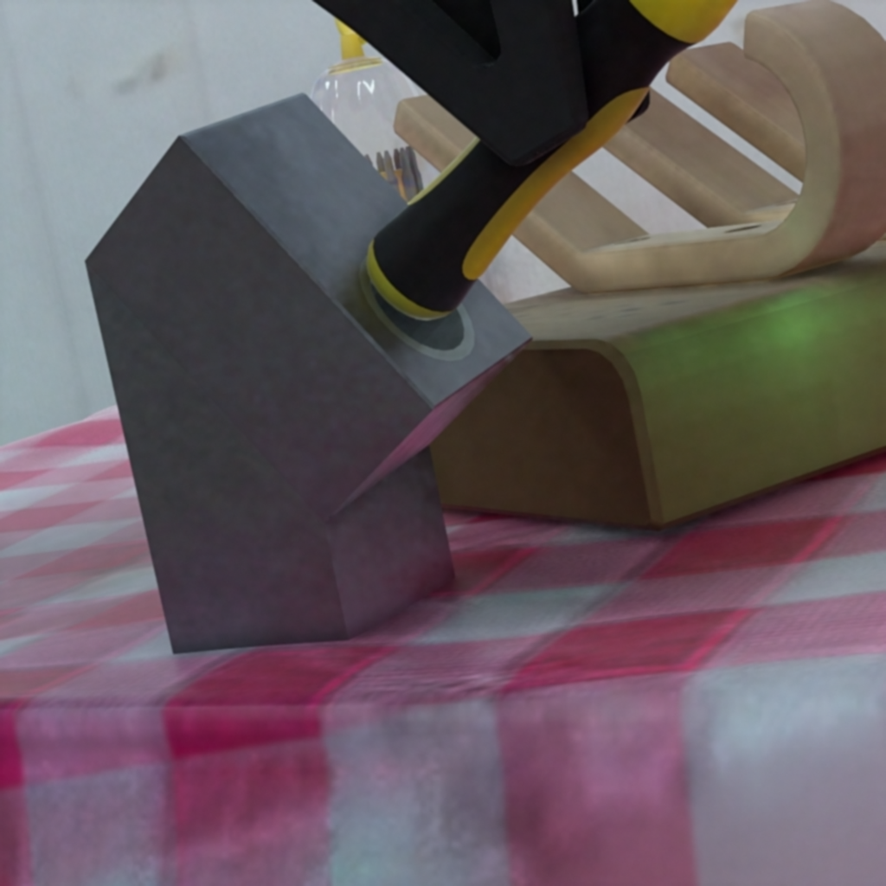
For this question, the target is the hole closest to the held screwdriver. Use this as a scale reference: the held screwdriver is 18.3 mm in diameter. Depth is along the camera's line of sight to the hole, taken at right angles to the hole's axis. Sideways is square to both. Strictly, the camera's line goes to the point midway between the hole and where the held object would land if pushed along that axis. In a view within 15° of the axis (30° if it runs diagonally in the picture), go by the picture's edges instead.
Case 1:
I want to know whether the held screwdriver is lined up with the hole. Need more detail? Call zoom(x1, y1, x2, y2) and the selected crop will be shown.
zoom(300, 0, 810, 510)
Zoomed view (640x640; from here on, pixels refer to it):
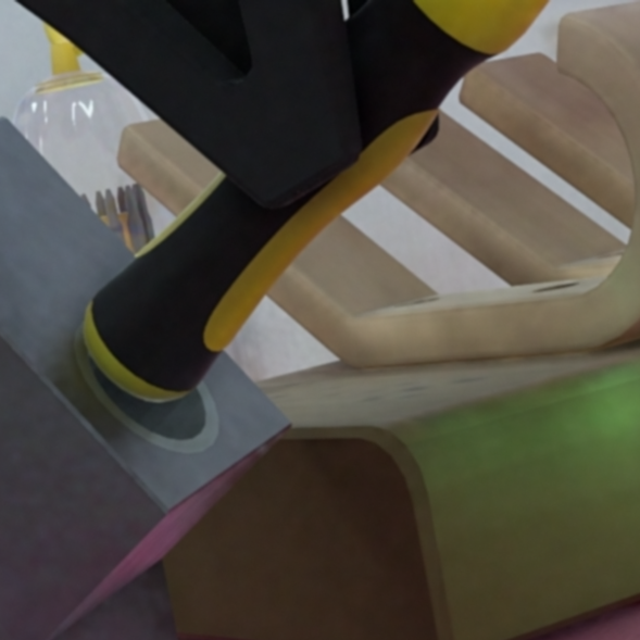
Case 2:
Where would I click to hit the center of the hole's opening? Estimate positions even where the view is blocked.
(147, 383)
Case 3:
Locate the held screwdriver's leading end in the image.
(126, 362)
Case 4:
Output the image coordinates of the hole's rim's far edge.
(171, 356)
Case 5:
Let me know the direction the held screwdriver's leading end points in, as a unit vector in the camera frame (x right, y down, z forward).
[-0.57, 0.57, 0.59]
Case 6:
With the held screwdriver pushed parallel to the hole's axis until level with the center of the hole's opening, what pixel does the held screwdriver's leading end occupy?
(125, 363)
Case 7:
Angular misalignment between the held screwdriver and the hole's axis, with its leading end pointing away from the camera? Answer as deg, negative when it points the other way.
3
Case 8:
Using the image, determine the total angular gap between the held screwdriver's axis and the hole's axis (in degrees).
3
